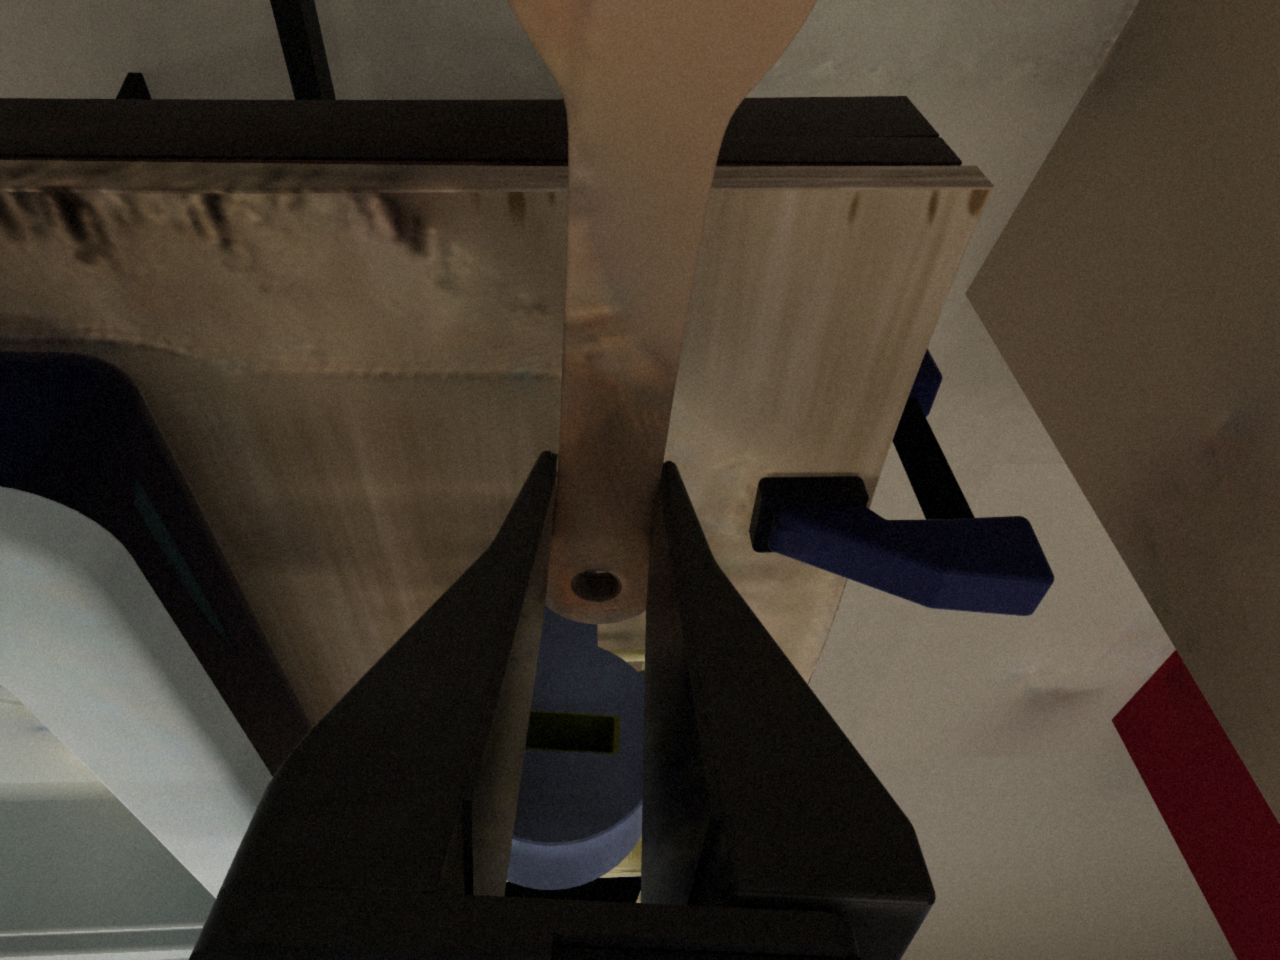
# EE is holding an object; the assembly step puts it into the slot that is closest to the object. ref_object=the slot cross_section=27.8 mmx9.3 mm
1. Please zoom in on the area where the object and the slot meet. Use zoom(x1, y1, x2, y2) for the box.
zoom(250, 280, 840, 870)
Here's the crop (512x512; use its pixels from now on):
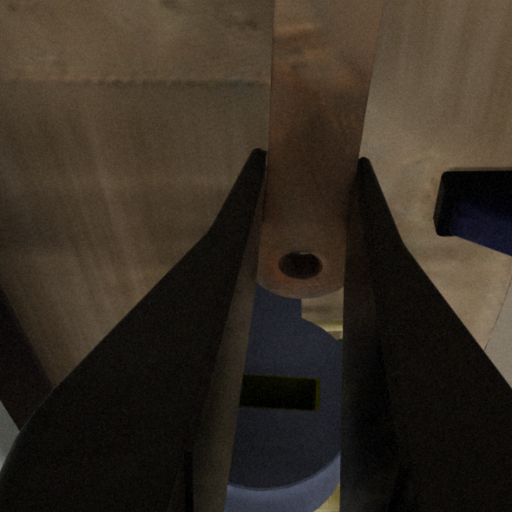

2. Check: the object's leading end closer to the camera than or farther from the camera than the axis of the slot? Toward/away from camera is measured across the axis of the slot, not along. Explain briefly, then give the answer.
Leading end at (298, 287), slot at (266, 391)
Gap along the axis ≈ 41.7 mm
Pushed straight in, it lands at (290, 373)
Its miss has a component of 19.0 px farther from the camera
Scale that way ≈ 3.25 px/mm
Offset = 19.0 / 3.25 = 5.8 mm
Answer: Farther

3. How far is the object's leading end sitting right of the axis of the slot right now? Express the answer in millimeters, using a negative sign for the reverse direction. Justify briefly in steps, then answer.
Leading end at (298, 287), slot at (266, 391)
Gap along the axis ≈ 41.7 mm
Pushed straight in, it lands at (290, 373)
Its miss has a component of 23.0 px right
Scale that way ≈ 3.53 px/mm
Offset = 23.0 / 3.53 = 6.5 mm
Answer: 6.5

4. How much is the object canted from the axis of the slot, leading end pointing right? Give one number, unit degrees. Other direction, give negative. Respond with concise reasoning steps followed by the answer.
Leading end at (298, 287)
50 mm back along its center line: (315, 131)
If it were straight, that would be at (311, 133)
The difference has a component of 4.0 px right
At about 5.19 px/mm, that's 4.0 / 5.19 = 0.8 mm
Its back end leans asin(0.8 / 50) = 1° that way, so its leading end points left
Answer: -1

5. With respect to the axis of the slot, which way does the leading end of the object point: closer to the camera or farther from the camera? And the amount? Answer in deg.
1° closer

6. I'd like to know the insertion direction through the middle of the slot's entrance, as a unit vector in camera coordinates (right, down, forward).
[-0.09, 0.71, 0.70]

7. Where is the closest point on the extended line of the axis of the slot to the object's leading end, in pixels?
(269, 306)
